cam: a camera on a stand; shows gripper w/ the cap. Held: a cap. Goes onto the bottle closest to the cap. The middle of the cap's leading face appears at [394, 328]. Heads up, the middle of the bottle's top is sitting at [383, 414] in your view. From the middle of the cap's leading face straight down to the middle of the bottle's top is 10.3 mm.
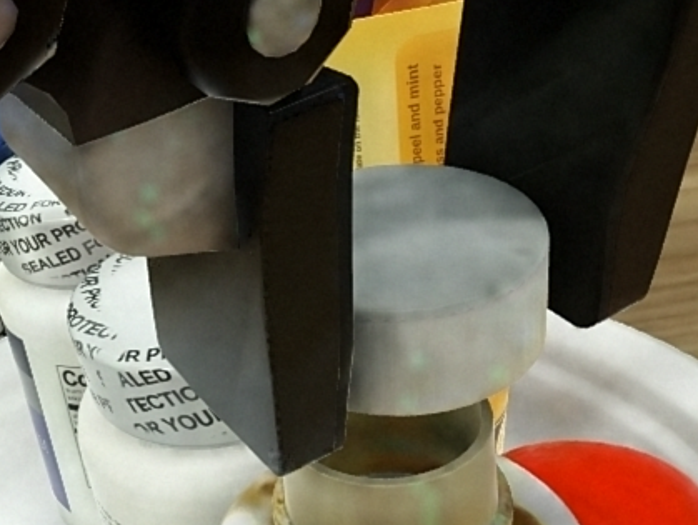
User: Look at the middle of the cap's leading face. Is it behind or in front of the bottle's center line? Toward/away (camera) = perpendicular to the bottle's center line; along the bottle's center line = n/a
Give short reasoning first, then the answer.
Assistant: Leading end at [394, 328], bottle at [383, 414]
Gap along the axis ≈ 10.3 mm
Pushed straight on, it lands at [398, 409]
Its miss has a component of 4.1 px away from the viewer
Scale that way ≈ 6.07 px/mm
Offset = 4.1 / 6.07 = 0.7 mm
Answer: behind
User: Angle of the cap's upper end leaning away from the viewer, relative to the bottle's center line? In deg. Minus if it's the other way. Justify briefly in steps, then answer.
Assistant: Leading end at [394, 328]
10 mm back along its center line: [393, 241]
If it were straight, that would be at [390, 239]
The difference has a component of 2.1 px toward the viewer
At about 5.35 px/mm, that's 2.1 / 5.35 = 0.4 mm
Its upper end leans asin(0.4 / 10) = 2° that way, so its leading end points away from the viewer
Answer: -2
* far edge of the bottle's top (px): [380, 353]
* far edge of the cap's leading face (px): [390, 253]
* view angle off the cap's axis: 53°
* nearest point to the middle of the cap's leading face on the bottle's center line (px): [378, 332]
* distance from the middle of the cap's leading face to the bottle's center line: 1.7 mm
